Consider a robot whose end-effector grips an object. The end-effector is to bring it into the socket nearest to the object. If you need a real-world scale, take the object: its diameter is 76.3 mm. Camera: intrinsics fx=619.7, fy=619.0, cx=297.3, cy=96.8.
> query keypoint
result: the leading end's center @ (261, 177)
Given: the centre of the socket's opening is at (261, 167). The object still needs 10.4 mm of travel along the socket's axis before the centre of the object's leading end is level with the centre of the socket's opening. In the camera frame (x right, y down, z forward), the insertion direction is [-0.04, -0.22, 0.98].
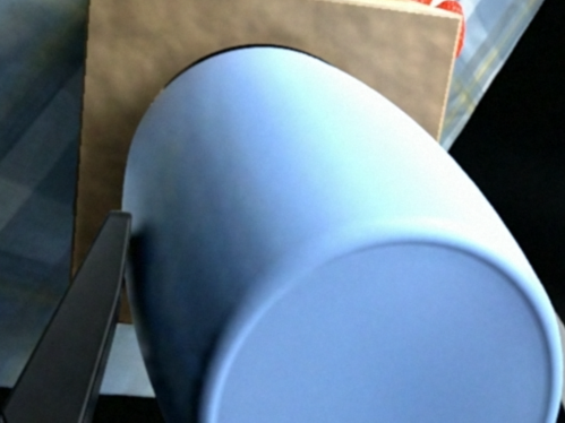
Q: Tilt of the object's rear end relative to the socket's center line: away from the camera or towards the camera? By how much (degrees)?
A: Towards, 4°
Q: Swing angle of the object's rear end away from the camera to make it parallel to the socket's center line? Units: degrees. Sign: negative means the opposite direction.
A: 4
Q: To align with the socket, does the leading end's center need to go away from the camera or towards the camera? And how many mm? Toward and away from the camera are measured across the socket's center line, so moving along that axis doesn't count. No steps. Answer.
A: Away, 1 mm
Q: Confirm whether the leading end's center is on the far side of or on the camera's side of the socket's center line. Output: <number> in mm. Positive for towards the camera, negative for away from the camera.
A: 1
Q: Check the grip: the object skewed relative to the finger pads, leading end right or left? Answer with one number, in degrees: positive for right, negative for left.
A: -1
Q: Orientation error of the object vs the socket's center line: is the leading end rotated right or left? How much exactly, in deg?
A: Left, 10°
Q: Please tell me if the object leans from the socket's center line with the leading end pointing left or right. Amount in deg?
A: Left, 10°
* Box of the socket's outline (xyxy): [134, 44, 384, 281]
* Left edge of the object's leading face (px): (125, 178)
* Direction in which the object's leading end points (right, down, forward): [-0.22, -0.15, 0.96]
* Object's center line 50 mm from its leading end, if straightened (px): (257, 257)
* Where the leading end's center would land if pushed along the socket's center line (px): (261, 166)
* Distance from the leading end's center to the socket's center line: 1 mm
